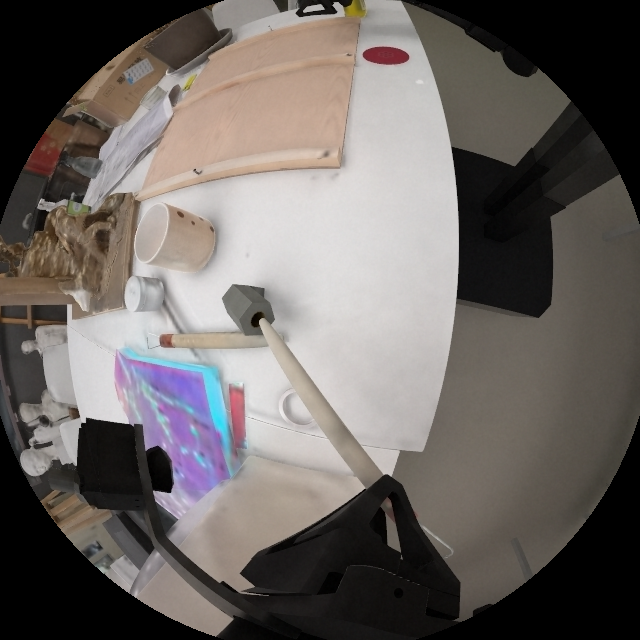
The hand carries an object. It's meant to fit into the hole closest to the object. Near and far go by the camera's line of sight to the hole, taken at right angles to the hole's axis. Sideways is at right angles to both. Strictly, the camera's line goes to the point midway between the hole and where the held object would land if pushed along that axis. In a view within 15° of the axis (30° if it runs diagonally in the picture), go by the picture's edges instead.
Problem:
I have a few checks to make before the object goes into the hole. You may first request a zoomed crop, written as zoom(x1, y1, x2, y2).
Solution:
zoom(220, 260, 320, 360)
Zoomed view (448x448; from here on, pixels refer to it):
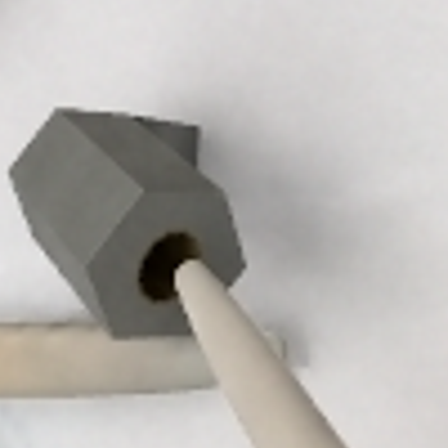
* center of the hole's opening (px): [169, 267]
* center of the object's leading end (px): [186, 270]
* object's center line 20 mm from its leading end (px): [225, 333]
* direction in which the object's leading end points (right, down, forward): [-0.54, -0.60, 0.59]
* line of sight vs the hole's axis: 36 degrees
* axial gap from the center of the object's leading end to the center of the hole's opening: 6.6 mm
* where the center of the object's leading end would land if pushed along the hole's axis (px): [172, 256]
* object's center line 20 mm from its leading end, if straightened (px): [232, 315]
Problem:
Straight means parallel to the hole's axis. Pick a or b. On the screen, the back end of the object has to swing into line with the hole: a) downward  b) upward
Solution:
b
